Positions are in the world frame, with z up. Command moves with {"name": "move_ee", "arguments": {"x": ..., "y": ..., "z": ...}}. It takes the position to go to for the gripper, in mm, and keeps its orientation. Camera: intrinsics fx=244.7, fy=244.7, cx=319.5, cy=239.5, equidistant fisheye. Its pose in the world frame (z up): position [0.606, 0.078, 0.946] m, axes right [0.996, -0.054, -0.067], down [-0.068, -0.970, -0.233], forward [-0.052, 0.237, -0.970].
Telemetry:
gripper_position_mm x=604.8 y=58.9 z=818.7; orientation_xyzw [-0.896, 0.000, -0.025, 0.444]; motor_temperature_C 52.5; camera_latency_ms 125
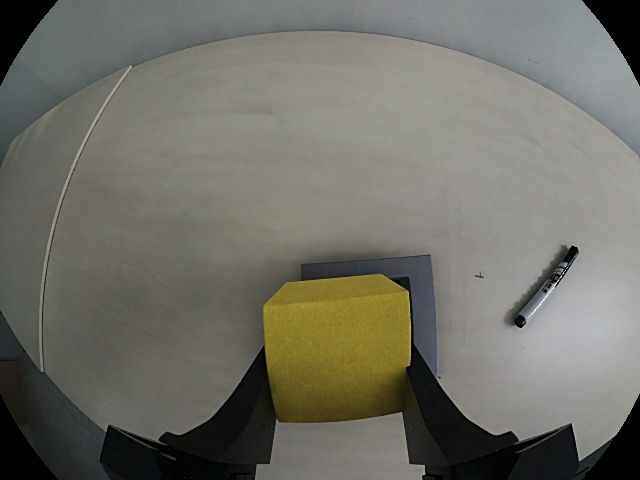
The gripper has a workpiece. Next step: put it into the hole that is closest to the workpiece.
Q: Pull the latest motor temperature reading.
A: 52.5 C
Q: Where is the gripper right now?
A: x=604.8 y=58.9 z=818.7
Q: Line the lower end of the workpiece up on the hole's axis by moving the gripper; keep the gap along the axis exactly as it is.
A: {"name": "move_ee", "arguments": {"x": 628.9, "y": 54.8, "z": 818.7}}
